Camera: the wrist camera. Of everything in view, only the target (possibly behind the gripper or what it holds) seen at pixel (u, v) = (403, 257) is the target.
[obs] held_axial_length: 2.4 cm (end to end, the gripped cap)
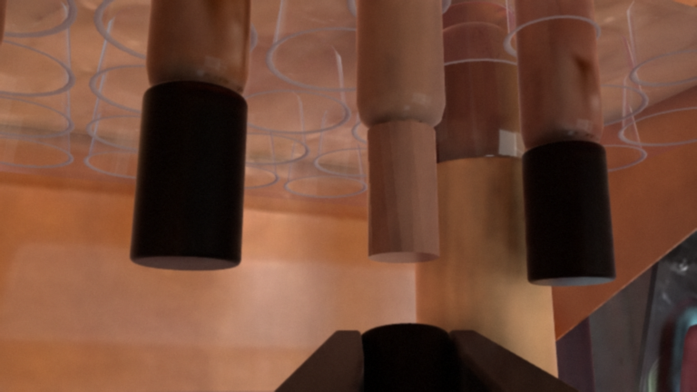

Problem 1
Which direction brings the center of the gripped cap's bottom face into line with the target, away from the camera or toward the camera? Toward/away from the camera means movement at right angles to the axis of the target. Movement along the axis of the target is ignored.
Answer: toward
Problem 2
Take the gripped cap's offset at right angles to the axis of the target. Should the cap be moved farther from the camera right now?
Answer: No
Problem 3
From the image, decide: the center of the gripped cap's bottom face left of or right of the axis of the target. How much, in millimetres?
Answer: left, 0.1 mm
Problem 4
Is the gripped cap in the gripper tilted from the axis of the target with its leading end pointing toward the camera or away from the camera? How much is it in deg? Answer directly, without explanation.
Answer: away, 13.7 degrees
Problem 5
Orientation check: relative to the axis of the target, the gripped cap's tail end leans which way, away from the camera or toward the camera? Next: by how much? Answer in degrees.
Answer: toward, 13.7 degrees
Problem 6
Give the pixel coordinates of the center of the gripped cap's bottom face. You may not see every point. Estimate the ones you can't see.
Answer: x=404, y=335
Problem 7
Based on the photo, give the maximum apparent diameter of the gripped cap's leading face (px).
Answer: 90 px
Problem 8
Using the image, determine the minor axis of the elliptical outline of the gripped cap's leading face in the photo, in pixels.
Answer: 25 px
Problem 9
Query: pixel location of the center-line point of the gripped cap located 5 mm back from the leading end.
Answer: x=405, y=366
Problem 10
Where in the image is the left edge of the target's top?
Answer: x=367, y=258
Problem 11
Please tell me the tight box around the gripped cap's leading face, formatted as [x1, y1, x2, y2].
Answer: [359, 321, 449, 347]
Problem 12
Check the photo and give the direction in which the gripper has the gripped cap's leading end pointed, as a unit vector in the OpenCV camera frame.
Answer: [-0.01, -0.88, 0.47]
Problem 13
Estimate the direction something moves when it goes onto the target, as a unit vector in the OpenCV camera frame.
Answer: [0.00, -0.97, 0.25]
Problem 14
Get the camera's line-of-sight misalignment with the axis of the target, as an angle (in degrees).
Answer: 81.1 degrees
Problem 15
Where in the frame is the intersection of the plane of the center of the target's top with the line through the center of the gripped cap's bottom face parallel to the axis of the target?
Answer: x=402, y=266
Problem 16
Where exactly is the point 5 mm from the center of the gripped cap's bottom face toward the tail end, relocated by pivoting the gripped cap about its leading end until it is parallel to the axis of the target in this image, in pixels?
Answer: x=405, y=366
